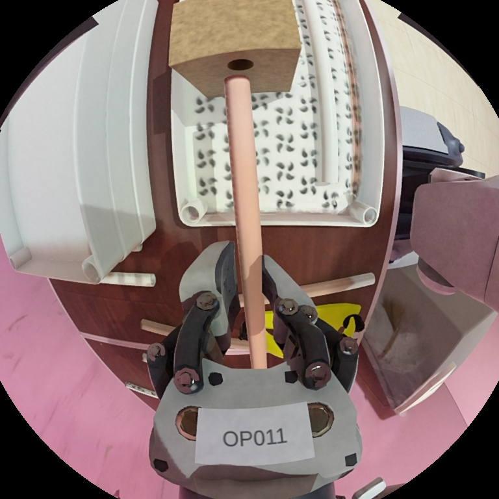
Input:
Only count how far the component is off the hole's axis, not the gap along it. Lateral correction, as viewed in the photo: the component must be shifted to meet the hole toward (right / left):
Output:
Right
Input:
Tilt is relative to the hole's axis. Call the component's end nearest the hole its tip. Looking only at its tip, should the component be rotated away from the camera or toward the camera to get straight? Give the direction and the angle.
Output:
Toward the camera, 4°
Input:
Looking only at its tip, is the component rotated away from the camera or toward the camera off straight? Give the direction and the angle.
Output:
Away from the camera, 4°
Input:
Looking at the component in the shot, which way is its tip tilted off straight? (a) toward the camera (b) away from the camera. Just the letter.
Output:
b
